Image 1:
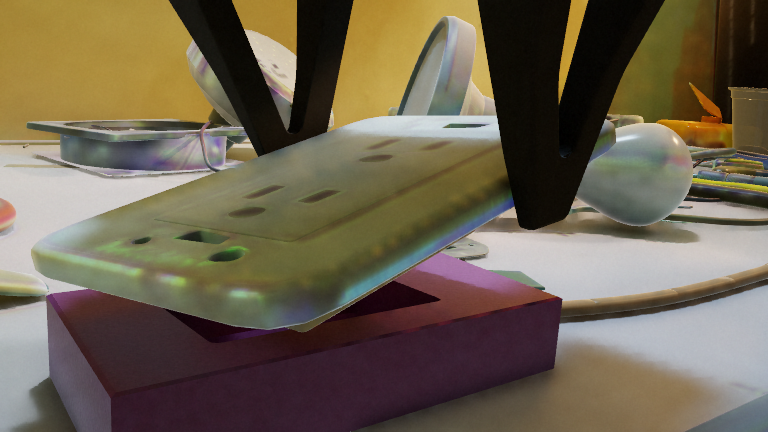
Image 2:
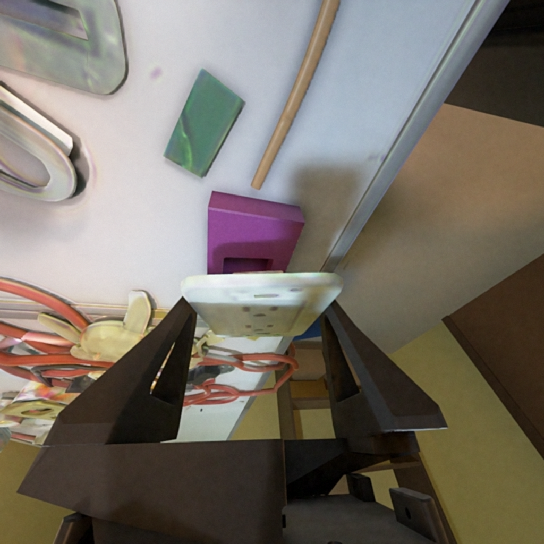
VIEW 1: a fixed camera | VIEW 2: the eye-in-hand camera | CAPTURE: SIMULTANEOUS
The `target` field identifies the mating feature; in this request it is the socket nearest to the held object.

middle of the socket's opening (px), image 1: [298, 297]
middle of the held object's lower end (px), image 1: [349, 267]
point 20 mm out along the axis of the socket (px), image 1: [301, 219]
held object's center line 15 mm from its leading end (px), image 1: [338, 209]
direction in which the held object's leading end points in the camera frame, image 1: [0.15, 0.93, 0.33]
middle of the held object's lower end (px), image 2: [257, 289]
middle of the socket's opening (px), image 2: [243, 285]
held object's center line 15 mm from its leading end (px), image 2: [257, 308]
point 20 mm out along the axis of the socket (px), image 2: [242, 306]
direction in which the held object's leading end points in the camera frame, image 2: [0.00, -0.87, 0.49]
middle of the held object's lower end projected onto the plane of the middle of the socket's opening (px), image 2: [257, 280]
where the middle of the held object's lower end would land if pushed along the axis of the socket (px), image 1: [347, 305]

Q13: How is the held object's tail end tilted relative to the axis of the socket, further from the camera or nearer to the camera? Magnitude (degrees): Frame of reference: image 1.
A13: nearer, 7.0°

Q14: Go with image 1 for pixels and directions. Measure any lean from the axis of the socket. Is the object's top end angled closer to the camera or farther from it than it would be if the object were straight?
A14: It's angled closer to the camera.

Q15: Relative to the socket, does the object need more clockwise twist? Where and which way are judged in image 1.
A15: Yes.

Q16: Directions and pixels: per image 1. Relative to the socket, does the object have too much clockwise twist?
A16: No.

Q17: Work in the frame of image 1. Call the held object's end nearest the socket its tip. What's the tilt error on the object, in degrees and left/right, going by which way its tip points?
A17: 13.0° right

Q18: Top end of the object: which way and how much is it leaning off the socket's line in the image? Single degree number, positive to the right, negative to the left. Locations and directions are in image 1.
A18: -13.0°

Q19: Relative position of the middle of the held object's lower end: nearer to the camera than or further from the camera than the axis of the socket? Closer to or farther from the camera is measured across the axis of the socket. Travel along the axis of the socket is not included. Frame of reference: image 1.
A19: nearer

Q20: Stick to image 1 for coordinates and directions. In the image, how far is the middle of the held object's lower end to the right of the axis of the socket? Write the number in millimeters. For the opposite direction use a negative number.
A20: +12
